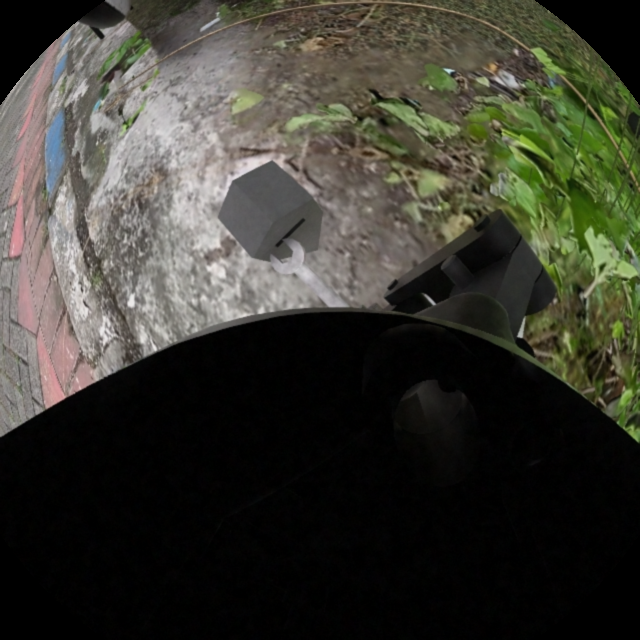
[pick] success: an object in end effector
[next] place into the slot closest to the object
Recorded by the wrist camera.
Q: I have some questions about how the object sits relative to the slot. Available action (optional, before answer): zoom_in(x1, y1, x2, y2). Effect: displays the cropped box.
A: zoom_in(200, 180, 340, 320)
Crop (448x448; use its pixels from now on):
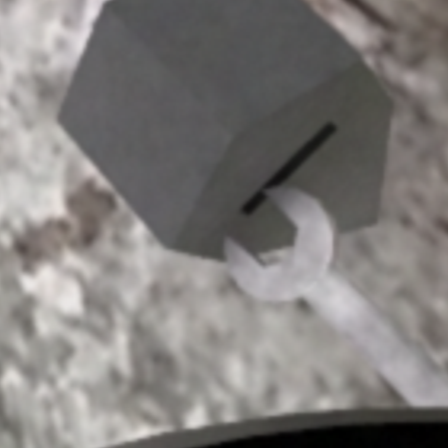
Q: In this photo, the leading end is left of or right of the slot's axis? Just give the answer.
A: Left
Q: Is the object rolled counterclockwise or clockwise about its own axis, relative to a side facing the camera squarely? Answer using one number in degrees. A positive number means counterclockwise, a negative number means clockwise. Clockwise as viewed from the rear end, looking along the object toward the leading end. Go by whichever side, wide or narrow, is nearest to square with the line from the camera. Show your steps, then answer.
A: Across its leading end, its midline runs from (224, 241) to (270, 184)
Square to the camera, that would run from (221, 239) to (273, 185)
So it's rolled about 12° counterclockwise
Final answer: 12
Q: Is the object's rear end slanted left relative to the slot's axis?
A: No
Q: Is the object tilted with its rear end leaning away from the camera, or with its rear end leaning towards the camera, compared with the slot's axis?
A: Towards
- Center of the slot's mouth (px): (287, 169)
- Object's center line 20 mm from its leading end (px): (315, 278)
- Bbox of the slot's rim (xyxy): [236, 120, 338, 216]
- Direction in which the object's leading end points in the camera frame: [-0.70, -0.70, 0.12]
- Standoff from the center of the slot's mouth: 1.1 mm
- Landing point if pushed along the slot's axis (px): (243, 208)
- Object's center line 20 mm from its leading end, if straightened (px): (311, 284)
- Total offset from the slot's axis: 11.7 mm
